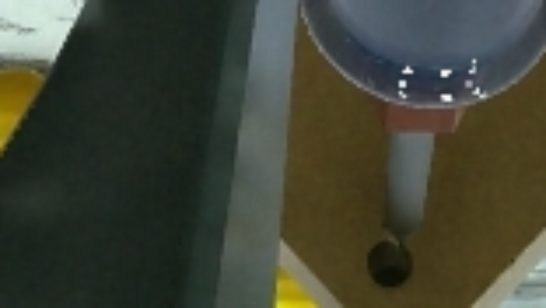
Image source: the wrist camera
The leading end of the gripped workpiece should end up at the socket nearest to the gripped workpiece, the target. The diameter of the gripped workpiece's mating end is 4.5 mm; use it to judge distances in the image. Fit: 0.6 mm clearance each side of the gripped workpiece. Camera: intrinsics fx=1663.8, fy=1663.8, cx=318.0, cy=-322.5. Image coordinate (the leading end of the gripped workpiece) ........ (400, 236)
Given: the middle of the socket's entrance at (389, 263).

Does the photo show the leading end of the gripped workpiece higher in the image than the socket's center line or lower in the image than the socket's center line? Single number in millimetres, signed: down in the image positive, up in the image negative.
-2.1
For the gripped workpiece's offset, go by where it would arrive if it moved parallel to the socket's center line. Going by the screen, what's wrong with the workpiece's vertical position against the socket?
It's high
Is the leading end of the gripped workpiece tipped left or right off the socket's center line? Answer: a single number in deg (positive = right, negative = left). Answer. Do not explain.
-2
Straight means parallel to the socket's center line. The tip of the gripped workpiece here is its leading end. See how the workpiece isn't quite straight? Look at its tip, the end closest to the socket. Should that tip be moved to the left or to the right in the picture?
Right
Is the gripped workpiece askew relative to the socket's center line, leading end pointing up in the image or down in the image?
Down
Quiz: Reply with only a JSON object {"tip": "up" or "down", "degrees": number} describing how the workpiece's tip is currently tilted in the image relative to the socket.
{"tip": "down", "degrees": 4}
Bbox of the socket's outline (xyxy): [366, 239, 412, 287]
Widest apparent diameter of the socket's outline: 48 px
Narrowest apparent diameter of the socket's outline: 45 px
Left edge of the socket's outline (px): (366, 263)
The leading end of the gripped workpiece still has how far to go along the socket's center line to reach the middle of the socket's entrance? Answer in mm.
Hard to tell from nearly end-on: about 0 to 10 mm. A look from the side would settle it.
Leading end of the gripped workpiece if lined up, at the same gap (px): (389, 253)
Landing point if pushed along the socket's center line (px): (400, 246)
